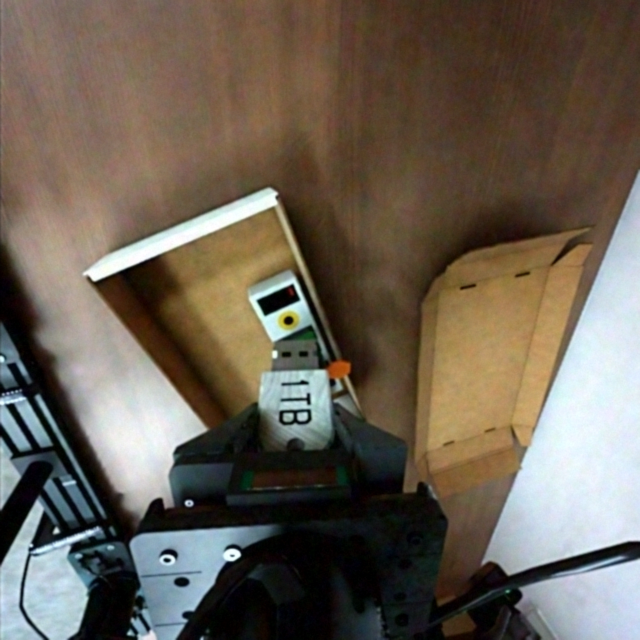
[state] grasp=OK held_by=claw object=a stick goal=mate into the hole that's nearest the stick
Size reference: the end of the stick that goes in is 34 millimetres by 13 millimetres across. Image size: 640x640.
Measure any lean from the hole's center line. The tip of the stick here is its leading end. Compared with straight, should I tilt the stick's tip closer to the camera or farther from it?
Farther from the camera.
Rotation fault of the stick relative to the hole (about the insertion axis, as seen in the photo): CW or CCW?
CW
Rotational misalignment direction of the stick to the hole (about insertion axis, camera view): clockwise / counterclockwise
clockwise
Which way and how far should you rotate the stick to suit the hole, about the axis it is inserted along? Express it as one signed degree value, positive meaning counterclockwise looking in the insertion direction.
+20°
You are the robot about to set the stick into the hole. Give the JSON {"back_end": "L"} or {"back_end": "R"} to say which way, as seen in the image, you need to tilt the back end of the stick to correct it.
{"back_end": "R"}
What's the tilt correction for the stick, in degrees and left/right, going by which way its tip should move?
13° left
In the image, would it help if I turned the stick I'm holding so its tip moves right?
No
